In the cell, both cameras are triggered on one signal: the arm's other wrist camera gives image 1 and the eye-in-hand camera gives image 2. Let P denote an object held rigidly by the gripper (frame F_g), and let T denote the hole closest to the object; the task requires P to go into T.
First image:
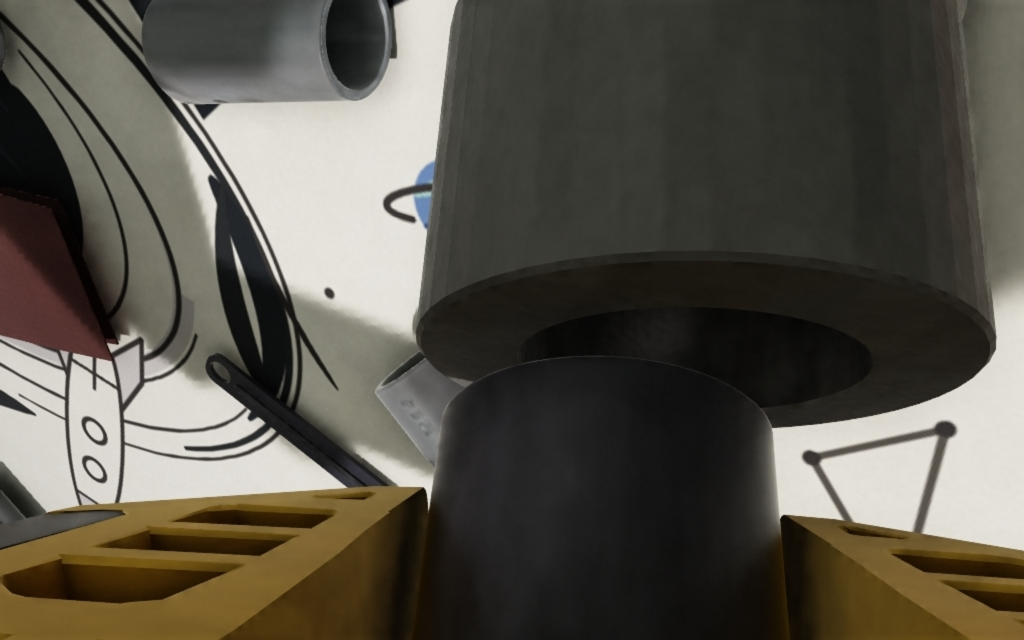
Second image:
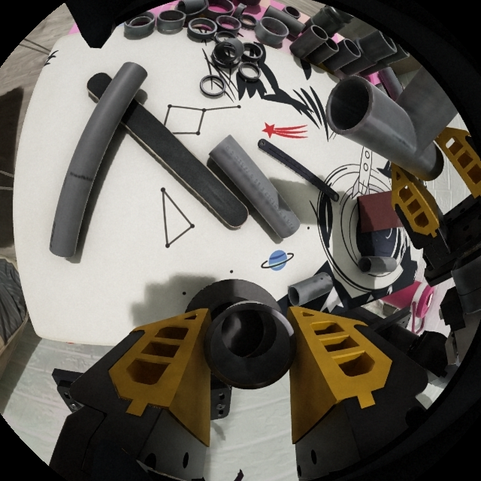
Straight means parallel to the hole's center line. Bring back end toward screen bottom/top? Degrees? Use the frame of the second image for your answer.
Toward screen top, 13°

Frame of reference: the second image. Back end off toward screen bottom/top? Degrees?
Toward screen bottom, 13°

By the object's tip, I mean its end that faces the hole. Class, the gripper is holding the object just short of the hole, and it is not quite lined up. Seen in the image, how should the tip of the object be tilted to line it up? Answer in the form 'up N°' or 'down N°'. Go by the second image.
down 13°

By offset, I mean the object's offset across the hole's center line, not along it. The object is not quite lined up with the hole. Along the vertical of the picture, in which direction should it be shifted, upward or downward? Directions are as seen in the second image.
Upward

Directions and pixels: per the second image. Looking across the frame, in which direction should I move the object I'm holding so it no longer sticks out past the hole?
To the left.
